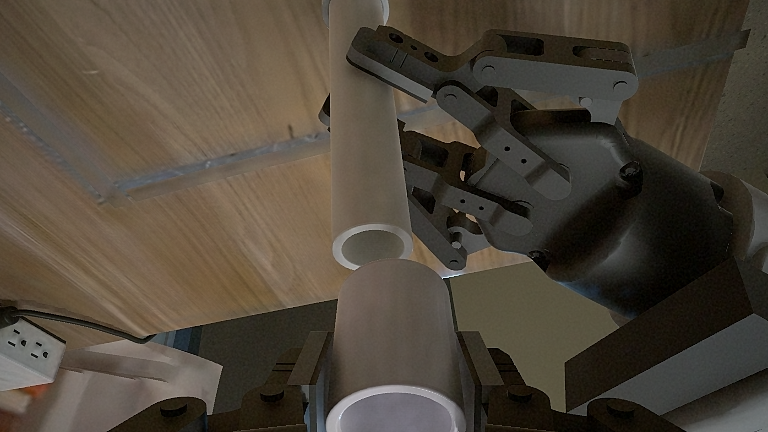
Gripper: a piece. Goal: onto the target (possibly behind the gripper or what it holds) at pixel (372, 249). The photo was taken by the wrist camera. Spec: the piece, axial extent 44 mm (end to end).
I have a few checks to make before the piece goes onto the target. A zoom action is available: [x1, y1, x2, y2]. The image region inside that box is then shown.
[150, 62, 520, 432]
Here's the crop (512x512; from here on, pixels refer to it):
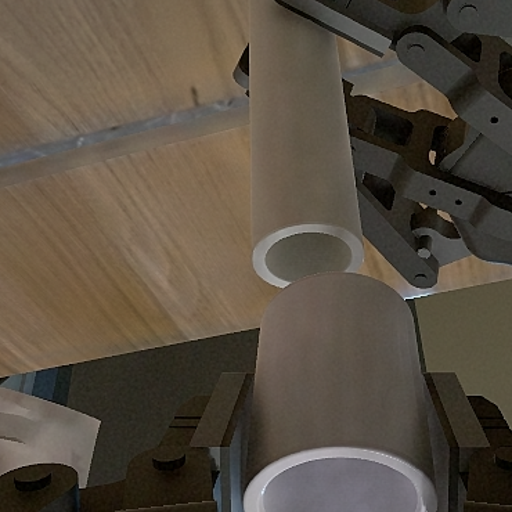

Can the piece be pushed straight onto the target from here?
Not yet. Tilt the piece's rear end 3° right and 15° to the far side, pivoting on its leading end. Shift the piece 5.3 mm left. Then push it straight on.
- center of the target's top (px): (308, 260)
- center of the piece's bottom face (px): (337, 328)
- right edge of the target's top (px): (365, 255)
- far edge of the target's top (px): (311, 291)
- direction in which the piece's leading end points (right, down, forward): [0.00, -0.58, 0.81]
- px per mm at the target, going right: 4.2
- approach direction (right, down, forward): [-0.07, -0.77, 0.63]
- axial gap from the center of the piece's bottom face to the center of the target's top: 19.1 mm
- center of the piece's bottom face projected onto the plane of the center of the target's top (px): (330, 258)
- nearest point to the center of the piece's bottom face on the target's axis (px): (313, 330)
